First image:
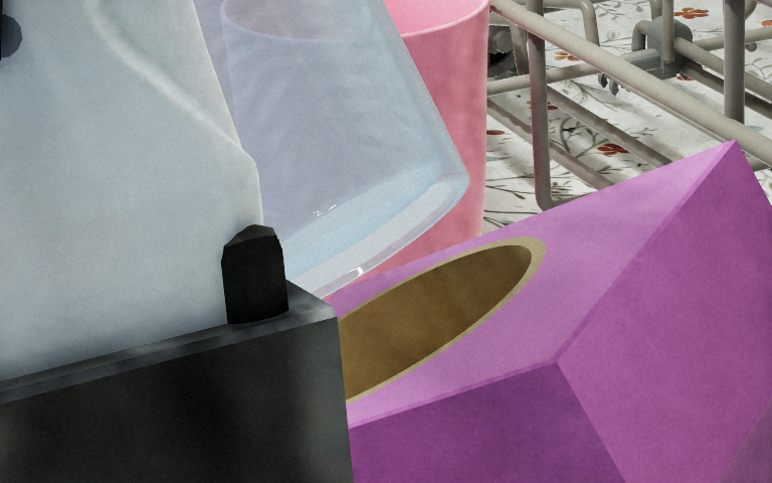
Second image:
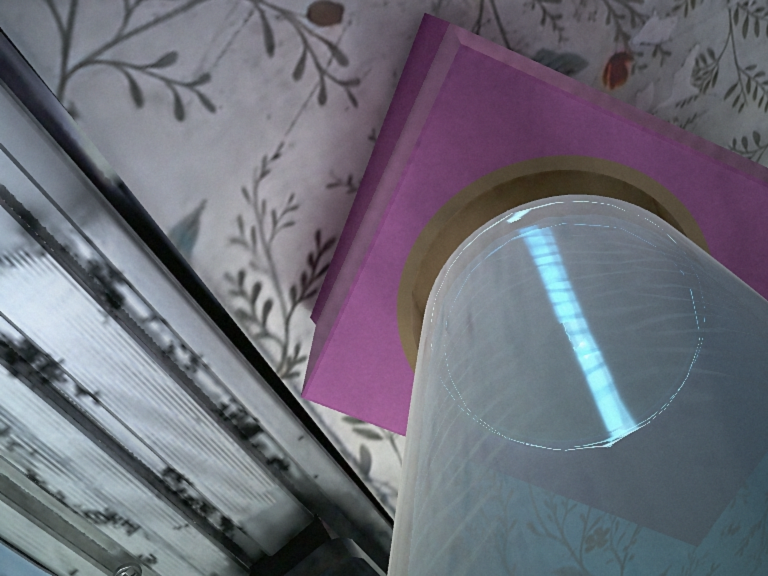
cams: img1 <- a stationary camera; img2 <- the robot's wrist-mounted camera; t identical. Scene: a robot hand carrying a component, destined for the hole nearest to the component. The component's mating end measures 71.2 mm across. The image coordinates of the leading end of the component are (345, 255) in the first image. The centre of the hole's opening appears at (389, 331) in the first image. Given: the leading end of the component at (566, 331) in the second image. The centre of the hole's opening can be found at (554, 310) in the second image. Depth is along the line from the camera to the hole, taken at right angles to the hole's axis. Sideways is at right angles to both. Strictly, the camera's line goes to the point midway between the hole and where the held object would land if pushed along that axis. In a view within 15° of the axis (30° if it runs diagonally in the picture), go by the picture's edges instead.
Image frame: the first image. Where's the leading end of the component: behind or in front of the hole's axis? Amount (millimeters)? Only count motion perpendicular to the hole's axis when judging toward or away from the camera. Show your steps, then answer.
The first image: leading end at (345, 255), hole at (389, 331)
The second image: leading end at (566, 331), hole at (554, 310)
Let g be the gap along the axis, d the offset away from the first image's camera, and s the offset to the right in the first image
s ≈ 0.2 mm
In the first image it looks 19.7 mm out along the axis: 0.97 g + 0.23 d = 19.7
In the second image it looks 5.6 mm out along the axis: 0.45 g - 0.89 d + 0.11 s = 5.6
Solving: g = 19.5 mm, d = 3.6 mm
=> Behind, 3.6 mm
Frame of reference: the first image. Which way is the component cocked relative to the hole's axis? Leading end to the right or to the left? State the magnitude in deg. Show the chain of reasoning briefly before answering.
Leading end at (345, 255)
50 mm back along its center line: (231, 65)
If it were straight, that would be at (232, 65)
The difference has a component of 2.0 px to the left
At about 4.51 px/mm, that's 2.0 / 4.51 = 0.4 mm
Its rear end leans asin(0.4 / 50) = 0° that way
=> 0 degrees
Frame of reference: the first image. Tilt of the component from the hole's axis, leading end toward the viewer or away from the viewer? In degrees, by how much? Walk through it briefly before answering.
If it were straight, the component would be seen about 79° from end-on
It's seen about 80° from end-on
Its rear end leans 80 - 79 = 1° away from the viewer, so its leading end points toward the viewer
=> Toward, 1 degree
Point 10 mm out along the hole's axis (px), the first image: (367, 294)
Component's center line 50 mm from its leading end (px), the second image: (613, 452)
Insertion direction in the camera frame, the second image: [0.02, -0.40, 0.92]
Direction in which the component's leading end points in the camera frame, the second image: [0.03, -0.38, 0.92]
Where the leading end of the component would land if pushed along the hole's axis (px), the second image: (552, 297)
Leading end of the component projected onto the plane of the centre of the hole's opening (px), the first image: (388, 327)
